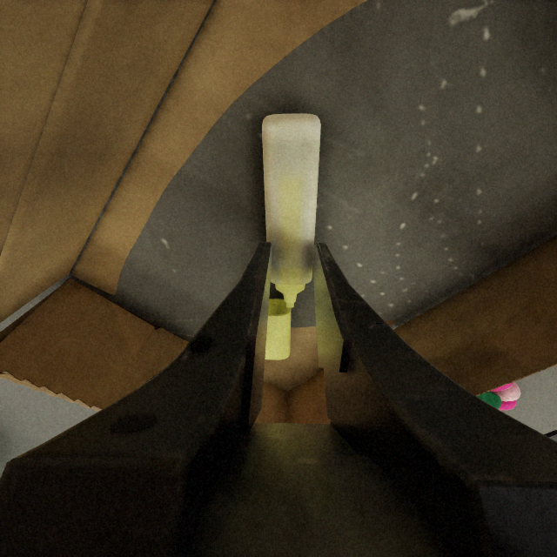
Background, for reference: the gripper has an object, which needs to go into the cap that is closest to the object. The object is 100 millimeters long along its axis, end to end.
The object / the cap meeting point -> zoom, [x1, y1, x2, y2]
[230, 220, 360, 350]
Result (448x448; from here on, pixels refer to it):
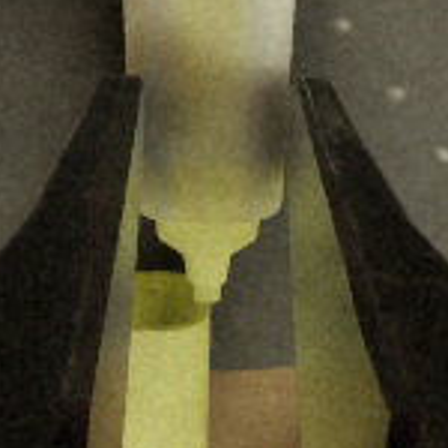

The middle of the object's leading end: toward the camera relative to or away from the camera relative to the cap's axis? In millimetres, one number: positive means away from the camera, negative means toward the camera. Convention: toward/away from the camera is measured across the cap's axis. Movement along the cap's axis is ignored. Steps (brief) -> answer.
Leading end at (206, 299), cap at (143, 299)
Gap along the axis ≈ 1.8 mm
Pushed straight in, it lands at (206, 307)
Its miss has a component of 8.9 px toward the camera
Scale that way ≈ 3.85 px/mm
Offset = 8.9 / 3.85 = 2.3 mm
So: -2.3

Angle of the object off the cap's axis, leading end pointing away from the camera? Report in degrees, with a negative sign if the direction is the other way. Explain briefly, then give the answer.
If it were straight, the object would be seen about 48° from end-on
It's seen about 47° from end-on
Its back end leans 48 - 47 = 1° toward the camera, so its leading end points away from the camera
So: 1
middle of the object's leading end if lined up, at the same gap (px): (142, 291)
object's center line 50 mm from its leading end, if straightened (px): (208, 37)
